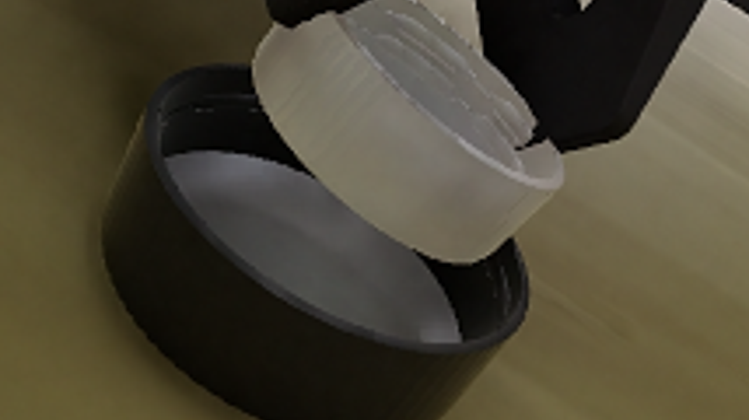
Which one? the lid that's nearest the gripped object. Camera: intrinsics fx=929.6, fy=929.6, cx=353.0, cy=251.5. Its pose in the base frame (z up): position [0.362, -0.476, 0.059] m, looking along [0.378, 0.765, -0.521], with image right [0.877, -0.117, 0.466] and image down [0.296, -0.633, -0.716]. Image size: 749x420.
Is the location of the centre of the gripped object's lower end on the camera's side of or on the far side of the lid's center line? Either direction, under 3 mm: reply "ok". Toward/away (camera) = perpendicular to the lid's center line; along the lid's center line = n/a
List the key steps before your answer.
Leading end at (374, 152), lid at (350, 191)
Gap along the axis ≈ 4.9 mm
Pushed straight in, it lands at (351, 189)
Its miss has a component of 1.4 px away from the camera
Scale that way ≈ 4.68 px/mm
Offset = 1.4 / 4.68 = 0.3 mm
Final answer: ok

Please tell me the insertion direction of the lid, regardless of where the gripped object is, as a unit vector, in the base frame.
[0.00, 0.00, -1.00]

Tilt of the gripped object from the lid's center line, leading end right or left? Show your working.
Leading end at (374, 152)
10 mm back along its center line: (441, 77)
If it were straight, that would be at (425, 69)
The difference has a component of 17.3 px right
At about 10.7 px/mm, that's 17.3 / 10.7 = 1.6 mm
Its tail end leans asin(1.6 / 10) = 9° that way, so its leading end points left
Final answer: Left

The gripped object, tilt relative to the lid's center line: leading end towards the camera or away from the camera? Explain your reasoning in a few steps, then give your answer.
If it were straight, the gripped object would be seen about 64° from end-on
It's seen about 69° from end-on
Its tail end leans 69 - 64 = 5° away from the camera, so its leading end points towards the camera
Final answer: Towards

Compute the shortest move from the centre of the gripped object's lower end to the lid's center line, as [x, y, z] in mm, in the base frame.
[-0.1, -0.3, 0.0]
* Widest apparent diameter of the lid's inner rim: 409 px
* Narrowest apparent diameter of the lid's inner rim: 199 px
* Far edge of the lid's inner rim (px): (393, 121)
